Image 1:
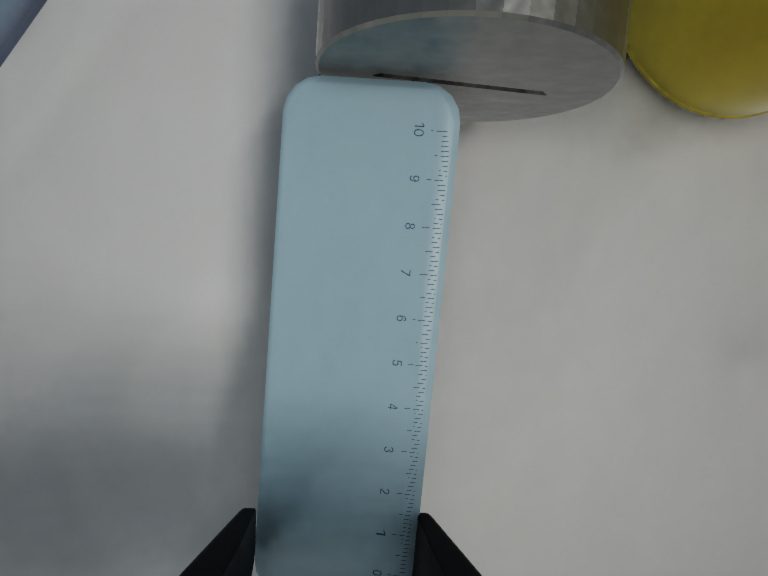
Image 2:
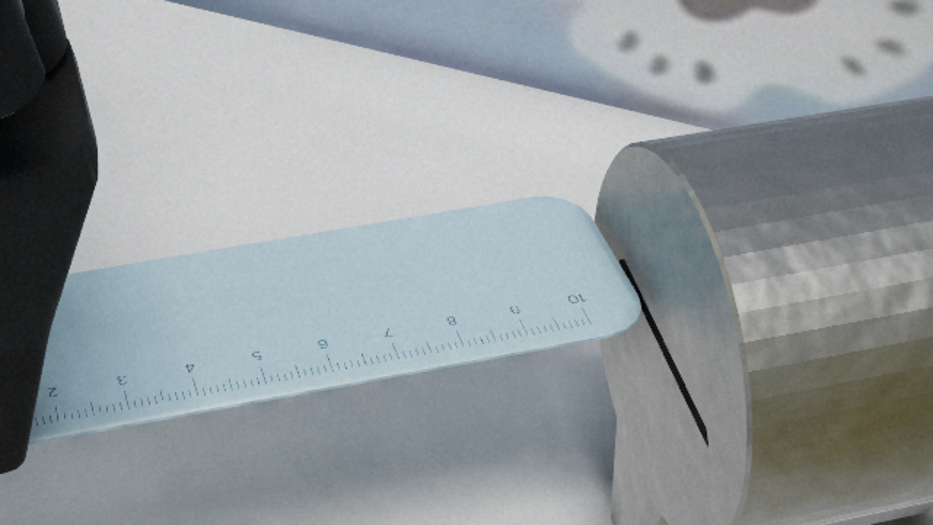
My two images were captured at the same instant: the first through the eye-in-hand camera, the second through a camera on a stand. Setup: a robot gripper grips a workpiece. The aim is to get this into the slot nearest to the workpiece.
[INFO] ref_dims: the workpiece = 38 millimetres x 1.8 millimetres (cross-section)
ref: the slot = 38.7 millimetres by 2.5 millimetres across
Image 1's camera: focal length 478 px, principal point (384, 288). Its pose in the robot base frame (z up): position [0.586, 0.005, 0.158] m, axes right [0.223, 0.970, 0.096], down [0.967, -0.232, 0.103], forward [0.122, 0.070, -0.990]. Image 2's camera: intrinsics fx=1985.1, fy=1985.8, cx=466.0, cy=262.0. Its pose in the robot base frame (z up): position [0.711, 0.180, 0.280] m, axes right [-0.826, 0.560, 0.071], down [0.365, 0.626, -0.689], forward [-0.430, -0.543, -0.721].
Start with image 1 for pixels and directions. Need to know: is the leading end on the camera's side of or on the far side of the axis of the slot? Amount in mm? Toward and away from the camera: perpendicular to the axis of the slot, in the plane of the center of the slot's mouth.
Camera's side, 3.9 mm
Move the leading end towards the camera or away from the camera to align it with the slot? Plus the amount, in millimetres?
Away, 3.9 mm
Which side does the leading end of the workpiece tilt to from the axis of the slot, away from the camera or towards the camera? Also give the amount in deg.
Towards, 0.8°
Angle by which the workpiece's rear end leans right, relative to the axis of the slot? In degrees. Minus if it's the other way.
-0.8
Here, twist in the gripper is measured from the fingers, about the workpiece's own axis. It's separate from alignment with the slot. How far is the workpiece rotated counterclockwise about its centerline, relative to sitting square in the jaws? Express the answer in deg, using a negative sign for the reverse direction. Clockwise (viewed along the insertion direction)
9.7
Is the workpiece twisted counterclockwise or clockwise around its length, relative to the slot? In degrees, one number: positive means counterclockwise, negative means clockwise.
10.4
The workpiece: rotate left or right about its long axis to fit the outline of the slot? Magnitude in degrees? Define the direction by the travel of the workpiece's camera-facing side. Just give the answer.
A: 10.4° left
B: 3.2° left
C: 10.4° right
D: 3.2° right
C
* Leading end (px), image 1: (373, 78)
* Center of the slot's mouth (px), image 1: (462, 84)
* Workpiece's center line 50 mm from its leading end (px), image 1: (353, 312)
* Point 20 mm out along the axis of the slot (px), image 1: (453, 178)
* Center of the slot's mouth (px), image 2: (662, 345)
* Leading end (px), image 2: (614, 253)
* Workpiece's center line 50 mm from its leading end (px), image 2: (307, 306)
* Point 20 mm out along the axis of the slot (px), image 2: (539, 368)
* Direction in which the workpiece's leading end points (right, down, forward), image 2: [0.96, -0.17, 0.23]
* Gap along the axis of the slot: 1.2 mm
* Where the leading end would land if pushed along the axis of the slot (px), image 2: (621, 252)
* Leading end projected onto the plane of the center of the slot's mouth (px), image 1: (373, 72)
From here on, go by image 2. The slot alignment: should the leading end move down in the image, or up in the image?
Down
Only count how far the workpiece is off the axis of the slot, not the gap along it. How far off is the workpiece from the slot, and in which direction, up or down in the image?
15.6 mm up
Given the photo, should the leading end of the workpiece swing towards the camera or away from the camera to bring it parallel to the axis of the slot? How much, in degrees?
Away, 1.1°
